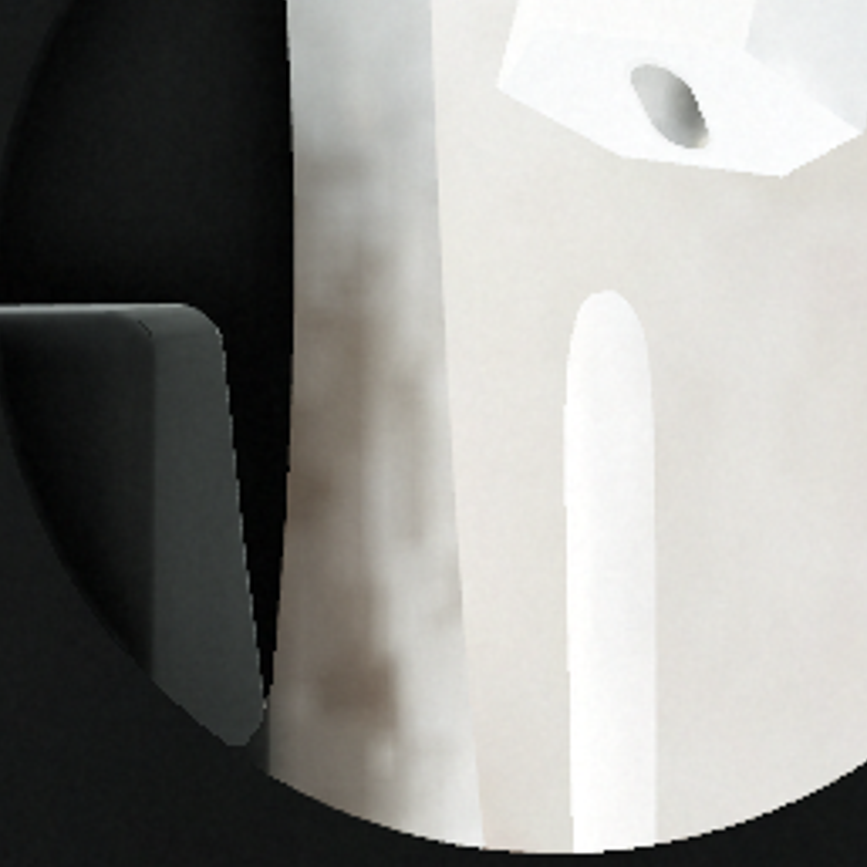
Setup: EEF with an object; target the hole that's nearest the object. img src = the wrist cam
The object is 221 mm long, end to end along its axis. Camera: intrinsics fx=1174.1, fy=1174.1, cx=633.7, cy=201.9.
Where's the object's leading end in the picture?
(611, 293)
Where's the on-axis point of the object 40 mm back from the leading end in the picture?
(616, 750)
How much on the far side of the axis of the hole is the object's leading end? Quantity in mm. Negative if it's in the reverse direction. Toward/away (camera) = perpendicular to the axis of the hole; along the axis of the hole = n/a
0.1
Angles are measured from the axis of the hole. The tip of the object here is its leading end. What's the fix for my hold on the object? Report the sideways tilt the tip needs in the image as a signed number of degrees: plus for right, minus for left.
13°
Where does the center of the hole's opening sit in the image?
(672, 110)
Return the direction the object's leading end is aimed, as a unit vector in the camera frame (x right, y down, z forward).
[-0.02, -0.96, 0.27]
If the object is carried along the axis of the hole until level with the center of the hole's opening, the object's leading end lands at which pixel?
(652, 106)
